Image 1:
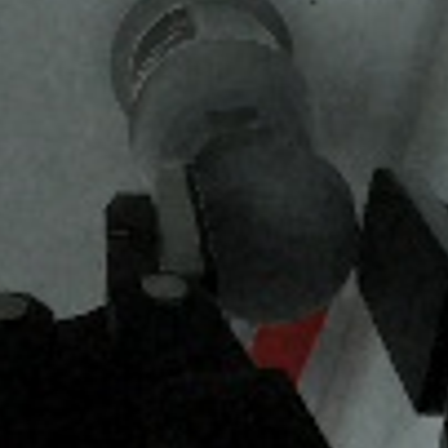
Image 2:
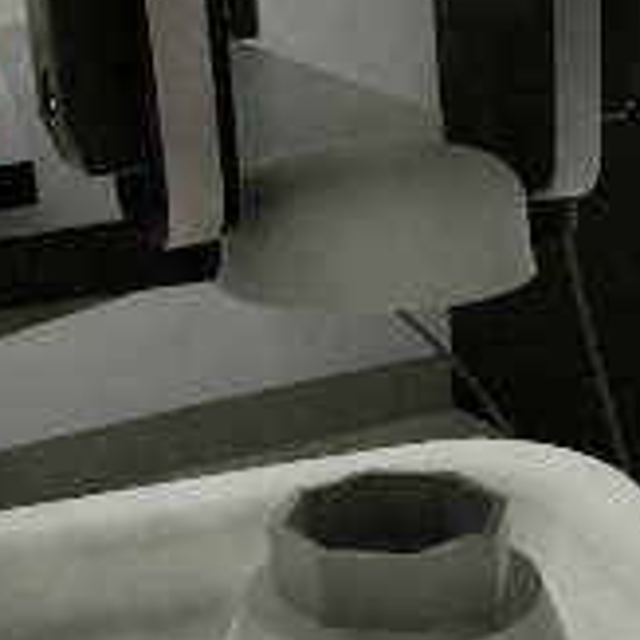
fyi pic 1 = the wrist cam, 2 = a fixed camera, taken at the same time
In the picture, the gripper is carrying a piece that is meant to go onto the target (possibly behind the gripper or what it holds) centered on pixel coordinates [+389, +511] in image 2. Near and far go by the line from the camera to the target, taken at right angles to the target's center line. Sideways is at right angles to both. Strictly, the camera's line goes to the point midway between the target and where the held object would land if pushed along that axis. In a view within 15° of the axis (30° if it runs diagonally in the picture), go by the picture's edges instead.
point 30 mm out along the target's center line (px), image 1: (266, 258)
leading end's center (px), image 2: (376, 270)
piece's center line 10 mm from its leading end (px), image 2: (371, 165)
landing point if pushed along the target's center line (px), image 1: (247, 168)
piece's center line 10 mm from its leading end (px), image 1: (277, 257)
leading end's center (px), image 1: (267, 227)
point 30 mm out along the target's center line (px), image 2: (371, 208)
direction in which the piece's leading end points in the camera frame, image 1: [0.02, -0.37, 0.93]
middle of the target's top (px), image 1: (241, 179)
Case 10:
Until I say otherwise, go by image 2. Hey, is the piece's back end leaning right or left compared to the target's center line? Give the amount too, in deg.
1 degree right
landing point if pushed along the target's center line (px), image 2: (389, 501)
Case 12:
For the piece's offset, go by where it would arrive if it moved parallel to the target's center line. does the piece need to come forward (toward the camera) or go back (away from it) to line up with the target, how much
forward, 2.4 mm
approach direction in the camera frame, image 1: [0.03, -0.36, 0.93]
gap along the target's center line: 23.5 mm
